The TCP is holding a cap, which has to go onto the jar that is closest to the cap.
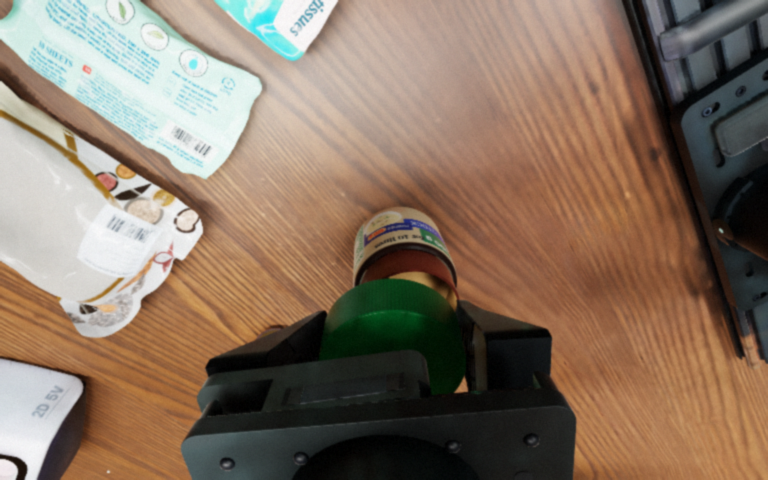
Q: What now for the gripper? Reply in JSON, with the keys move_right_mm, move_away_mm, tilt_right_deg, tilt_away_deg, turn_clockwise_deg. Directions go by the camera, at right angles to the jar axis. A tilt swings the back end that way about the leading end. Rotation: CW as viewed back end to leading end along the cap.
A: {"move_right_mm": 12.3, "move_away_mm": 12.9, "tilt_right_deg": 4, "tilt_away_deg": 1, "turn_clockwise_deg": 0}
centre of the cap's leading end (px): (391, 334)
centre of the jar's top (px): (410, 311)
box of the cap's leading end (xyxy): [324, 278, 458, 381]
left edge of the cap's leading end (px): (325, 341)
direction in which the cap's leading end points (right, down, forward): [0.00, -0.48, 0.88]
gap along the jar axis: 30.3 mm
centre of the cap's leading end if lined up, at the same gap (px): (418, 348)
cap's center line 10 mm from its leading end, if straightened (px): (393, 348)
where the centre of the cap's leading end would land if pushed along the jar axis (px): (387, 297)
